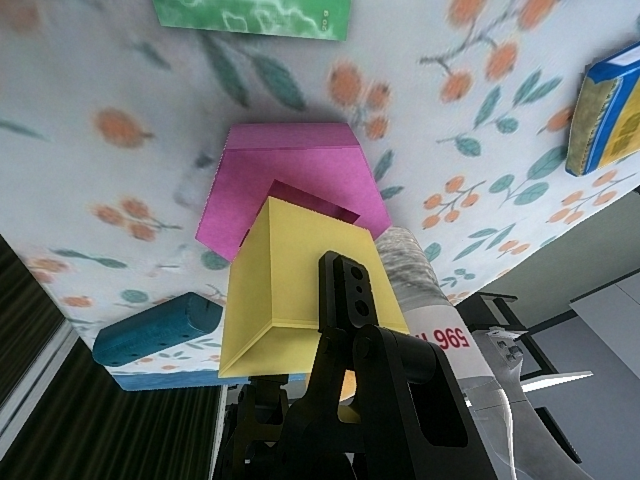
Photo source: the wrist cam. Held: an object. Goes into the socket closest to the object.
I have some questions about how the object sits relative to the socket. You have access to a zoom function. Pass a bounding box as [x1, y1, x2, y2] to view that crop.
[130, 50, 510, 430]
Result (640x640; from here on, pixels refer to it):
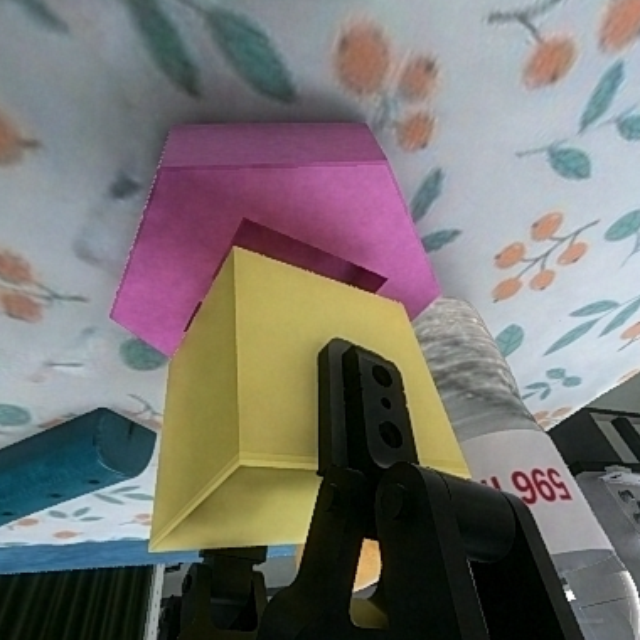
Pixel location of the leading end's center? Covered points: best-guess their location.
(283, 334)
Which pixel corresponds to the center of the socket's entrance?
(284, 305)
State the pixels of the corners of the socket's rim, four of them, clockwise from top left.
(244, 216), (388, 278), (310, 364), (183, 331)
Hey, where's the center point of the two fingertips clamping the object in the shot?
(291, 412)
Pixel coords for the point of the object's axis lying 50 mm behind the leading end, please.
(297, 454)
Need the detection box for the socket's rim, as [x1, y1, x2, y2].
[183, 216, 388, 364]
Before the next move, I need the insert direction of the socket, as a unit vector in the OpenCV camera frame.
[-0.14, -0.72, 0.68]
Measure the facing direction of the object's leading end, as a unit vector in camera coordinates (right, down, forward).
[-0.15, -0.76, 0.63]
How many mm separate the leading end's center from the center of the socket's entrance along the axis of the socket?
26.0 mm
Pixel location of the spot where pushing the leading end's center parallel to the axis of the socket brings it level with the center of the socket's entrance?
(279, 291)
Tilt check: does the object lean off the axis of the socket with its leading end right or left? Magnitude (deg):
Left, 1°
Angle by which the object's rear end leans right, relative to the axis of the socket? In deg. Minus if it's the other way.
+1
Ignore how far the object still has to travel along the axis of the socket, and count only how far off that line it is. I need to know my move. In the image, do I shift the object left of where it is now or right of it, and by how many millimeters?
Right of it, 1.6 mm
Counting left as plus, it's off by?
1.6 mm
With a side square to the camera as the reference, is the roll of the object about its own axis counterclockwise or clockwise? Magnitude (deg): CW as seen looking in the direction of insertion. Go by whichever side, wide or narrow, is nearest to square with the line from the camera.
Clockwise, 32°
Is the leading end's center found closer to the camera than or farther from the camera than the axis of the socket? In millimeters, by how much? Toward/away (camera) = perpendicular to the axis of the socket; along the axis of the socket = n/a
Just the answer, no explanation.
Closer, 9.0 mm
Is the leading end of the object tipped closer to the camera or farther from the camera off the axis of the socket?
Closer
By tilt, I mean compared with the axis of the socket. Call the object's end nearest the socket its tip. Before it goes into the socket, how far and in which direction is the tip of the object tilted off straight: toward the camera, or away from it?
3° toward the camera
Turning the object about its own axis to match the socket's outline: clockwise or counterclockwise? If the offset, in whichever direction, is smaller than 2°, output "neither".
neither
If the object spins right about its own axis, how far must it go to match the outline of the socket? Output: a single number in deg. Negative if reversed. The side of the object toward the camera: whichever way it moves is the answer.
0
